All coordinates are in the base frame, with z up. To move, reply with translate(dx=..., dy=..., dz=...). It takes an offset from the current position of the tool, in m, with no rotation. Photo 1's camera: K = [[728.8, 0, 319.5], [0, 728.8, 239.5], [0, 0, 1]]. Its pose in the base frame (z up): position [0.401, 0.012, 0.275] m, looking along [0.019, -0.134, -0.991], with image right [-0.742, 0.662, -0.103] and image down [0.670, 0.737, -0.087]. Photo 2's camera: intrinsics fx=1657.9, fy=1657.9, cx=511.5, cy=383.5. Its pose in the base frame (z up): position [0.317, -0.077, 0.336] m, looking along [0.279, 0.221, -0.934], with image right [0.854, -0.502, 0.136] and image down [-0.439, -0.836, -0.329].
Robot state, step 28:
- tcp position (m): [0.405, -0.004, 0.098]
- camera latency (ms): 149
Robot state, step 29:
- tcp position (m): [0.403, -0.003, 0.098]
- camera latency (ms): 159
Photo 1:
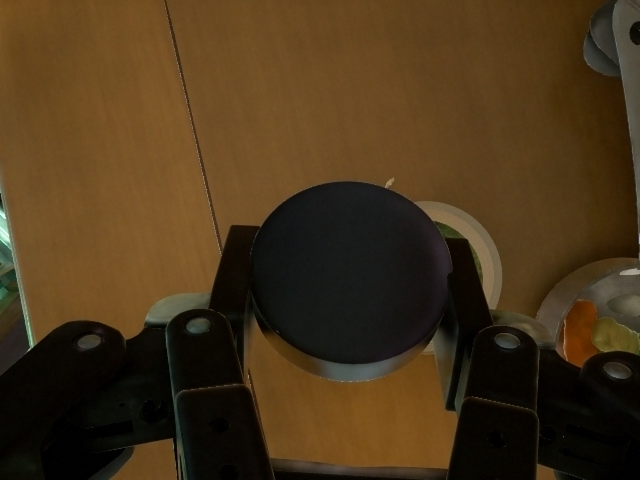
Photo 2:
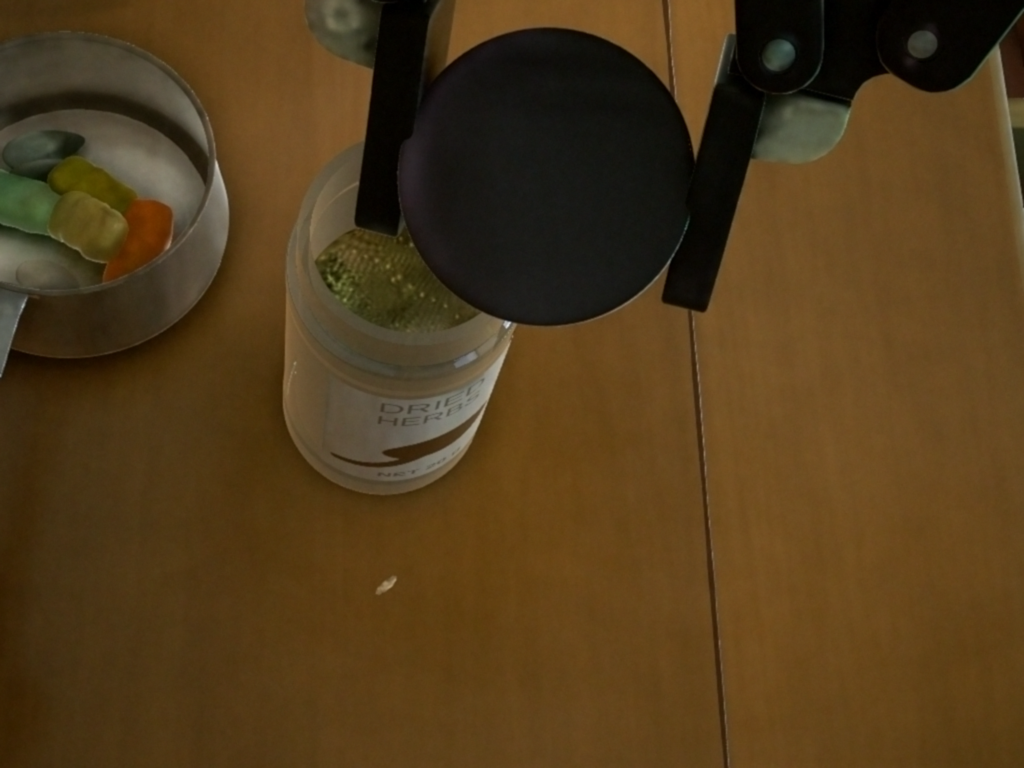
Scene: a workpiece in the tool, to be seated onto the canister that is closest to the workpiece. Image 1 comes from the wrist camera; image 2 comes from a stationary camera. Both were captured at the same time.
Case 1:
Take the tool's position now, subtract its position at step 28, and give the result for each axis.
[-0.002, 0.001, 0.000]
